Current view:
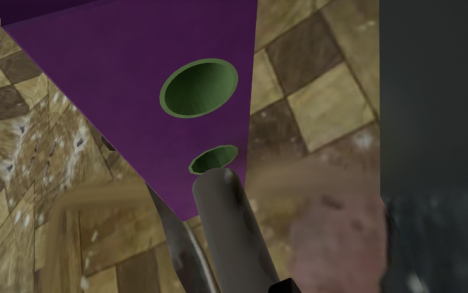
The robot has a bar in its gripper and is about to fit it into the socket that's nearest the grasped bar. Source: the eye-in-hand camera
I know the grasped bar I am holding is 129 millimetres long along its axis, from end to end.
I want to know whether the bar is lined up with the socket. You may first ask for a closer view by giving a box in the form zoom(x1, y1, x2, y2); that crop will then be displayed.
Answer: zoom(80, 63, 310, 293)
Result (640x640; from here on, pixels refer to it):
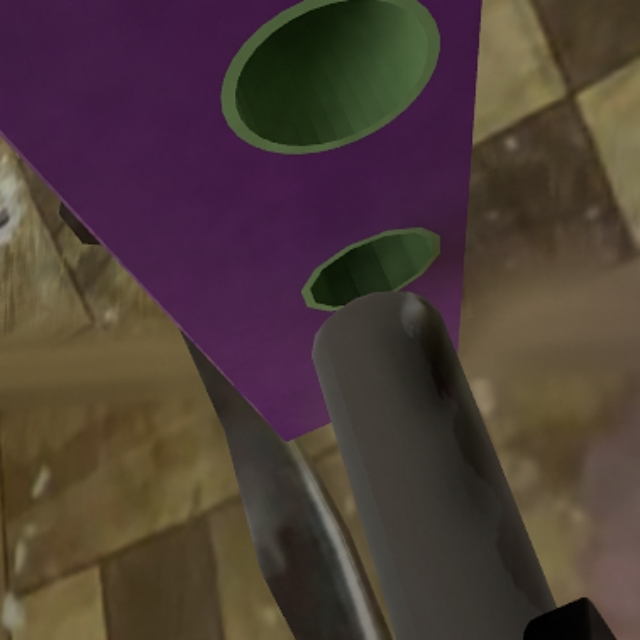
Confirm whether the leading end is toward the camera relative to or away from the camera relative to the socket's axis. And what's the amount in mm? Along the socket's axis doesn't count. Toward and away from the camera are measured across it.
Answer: Toward, 2.6 mm
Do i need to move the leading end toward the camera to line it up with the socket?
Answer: No
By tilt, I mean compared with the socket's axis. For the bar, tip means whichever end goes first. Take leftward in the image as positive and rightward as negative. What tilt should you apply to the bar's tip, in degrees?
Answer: 4°
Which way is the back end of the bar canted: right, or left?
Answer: It's canted left.
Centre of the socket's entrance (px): [373, 271]
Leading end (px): [365, 303]
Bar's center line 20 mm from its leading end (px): [409, 431]
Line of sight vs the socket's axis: 66 deg
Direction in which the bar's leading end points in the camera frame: [-0.34, -0.83, 0.43]
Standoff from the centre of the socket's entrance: 5.3 mm
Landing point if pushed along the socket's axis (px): [352, 273]
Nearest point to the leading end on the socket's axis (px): [386, 301]
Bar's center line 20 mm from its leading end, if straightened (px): [418, 428]
